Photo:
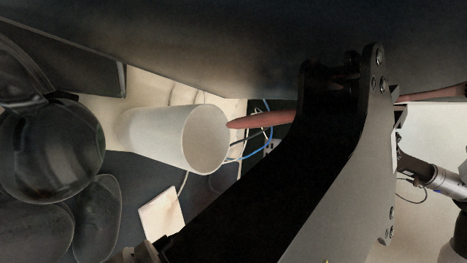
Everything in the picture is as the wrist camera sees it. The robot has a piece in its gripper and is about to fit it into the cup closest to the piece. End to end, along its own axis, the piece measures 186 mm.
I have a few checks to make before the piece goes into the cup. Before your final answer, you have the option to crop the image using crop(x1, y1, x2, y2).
crop(150, 50, 300, 200)
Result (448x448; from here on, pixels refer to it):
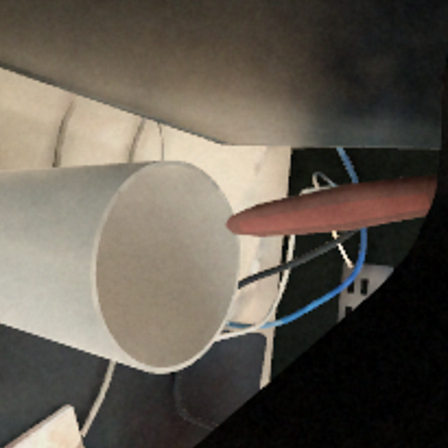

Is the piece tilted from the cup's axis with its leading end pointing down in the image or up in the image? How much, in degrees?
9° down

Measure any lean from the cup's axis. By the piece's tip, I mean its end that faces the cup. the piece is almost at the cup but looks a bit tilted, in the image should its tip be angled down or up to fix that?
its tip should be angled up.

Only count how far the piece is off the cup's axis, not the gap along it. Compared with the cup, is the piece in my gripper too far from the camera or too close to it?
It's too far from the camera.

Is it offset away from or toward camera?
Away

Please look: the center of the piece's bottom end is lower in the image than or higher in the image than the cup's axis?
higher

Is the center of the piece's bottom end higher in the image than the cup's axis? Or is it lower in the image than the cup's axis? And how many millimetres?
16.3 mm higher

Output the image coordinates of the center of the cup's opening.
(176, 267)

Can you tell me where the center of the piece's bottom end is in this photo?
(227, 225)

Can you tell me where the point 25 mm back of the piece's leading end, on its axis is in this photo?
(287, 216)

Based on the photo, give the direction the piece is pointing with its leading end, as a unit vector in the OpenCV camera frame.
[-0.81, 0.10, 0.58]

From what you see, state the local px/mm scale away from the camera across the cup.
2.0

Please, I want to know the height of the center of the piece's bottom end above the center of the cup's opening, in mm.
12.9

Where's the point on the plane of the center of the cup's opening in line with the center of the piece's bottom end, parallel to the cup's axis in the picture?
(199, 223)
